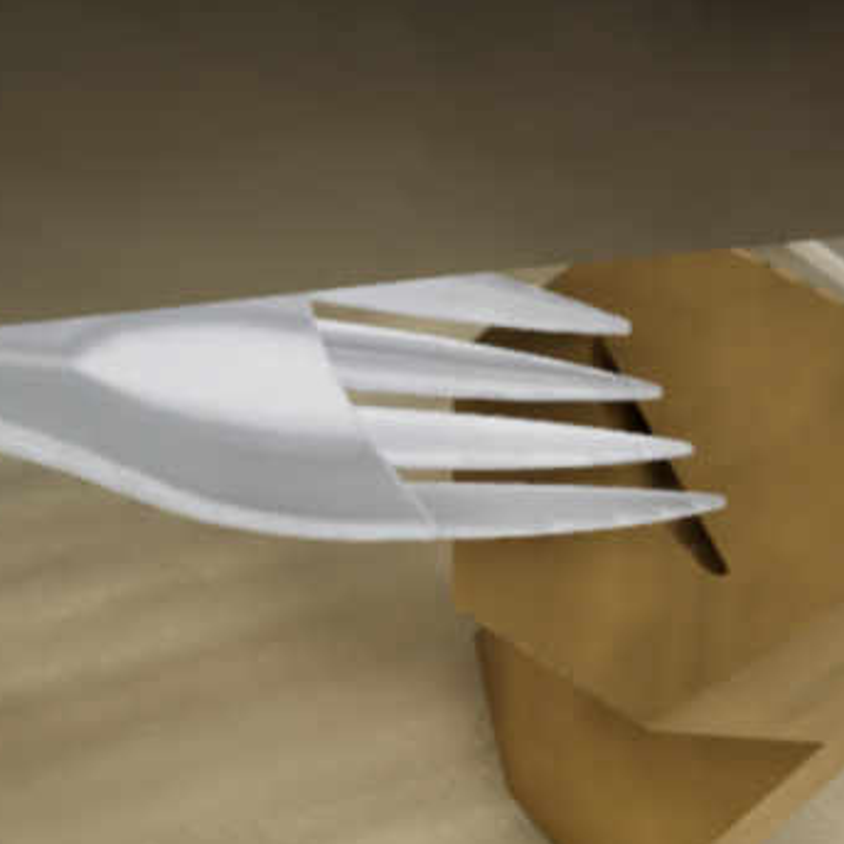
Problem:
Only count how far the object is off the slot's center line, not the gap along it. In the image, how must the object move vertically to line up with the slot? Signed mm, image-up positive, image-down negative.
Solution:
-4.2 mm
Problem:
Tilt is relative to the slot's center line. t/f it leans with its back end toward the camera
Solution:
false
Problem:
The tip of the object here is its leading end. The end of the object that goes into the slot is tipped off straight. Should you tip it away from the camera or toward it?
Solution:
away
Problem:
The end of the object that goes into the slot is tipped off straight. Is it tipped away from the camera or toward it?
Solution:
toward
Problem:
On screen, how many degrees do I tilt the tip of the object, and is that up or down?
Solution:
9°, down
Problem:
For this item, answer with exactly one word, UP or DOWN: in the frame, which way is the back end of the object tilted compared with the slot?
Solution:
DOWN
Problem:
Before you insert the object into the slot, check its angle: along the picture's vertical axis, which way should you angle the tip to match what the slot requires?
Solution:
Down
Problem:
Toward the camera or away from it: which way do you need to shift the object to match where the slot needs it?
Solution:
Away
